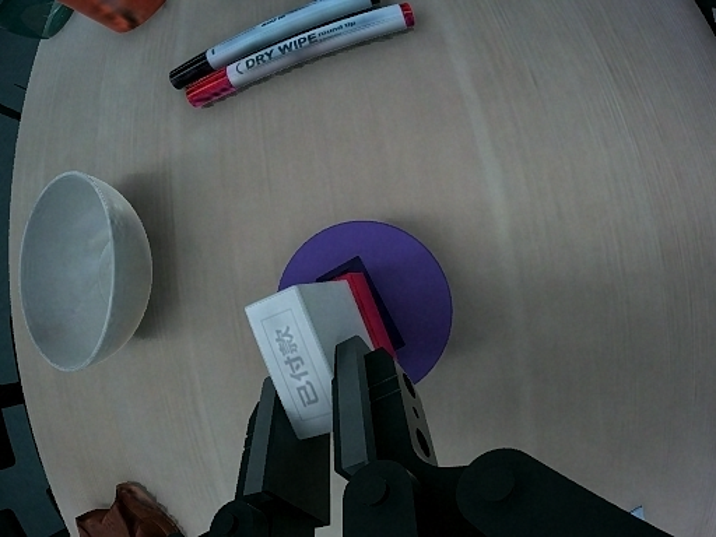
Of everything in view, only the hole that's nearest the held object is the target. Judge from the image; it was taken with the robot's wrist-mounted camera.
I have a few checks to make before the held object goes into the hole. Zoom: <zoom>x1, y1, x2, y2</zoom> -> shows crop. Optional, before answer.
<zoom>250, 180, 500, 430</zoom>
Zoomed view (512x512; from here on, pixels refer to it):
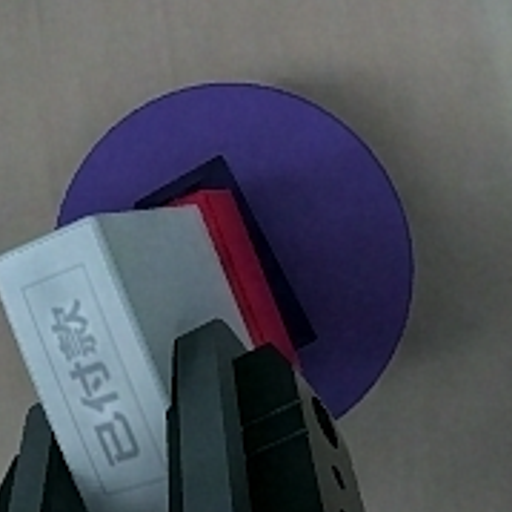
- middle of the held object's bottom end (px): (223,297)
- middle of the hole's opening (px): (222,270)
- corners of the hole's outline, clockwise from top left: (131,204), (221,153), (318,339), (223,385)
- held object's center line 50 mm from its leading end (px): (140,353)
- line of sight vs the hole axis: 14°
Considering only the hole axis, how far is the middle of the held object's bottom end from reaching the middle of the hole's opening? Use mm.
Hard to tell from nearly end-on: about 0 to 9 mm. A side view would help.
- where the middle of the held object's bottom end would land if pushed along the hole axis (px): (226,296)
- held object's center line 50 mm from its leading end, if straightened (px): (137,341)
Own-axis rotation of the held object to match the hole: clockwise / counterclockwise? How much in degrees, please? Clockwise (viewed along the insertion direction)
counterclockwise, 6°
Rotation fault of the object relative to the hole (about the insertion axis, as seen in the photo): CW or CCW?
CW
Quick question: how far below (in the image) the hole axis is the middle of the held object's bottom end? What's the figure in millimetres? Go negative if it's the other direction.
4.9
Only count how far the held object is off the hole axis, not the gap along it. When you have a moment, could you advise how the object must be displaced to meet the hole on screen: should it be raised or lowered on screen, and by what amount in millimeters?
Raised, 4.9 mm
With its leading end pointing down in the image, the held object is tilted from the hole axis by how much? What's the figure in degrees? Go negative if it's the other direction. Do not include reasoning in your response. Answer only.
-2
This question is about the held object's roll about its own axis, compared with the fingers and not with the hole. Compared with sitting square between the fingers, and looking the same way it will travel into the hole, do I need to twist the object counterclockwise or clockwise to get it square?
counterclockwise
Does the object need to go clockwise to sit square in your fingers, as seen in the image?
No
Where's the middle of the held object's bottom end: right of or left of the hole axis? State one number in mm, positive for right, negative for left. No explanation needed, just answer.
0.8
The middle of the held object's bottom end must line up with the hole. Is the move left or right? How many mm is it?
left, 0.8 mm
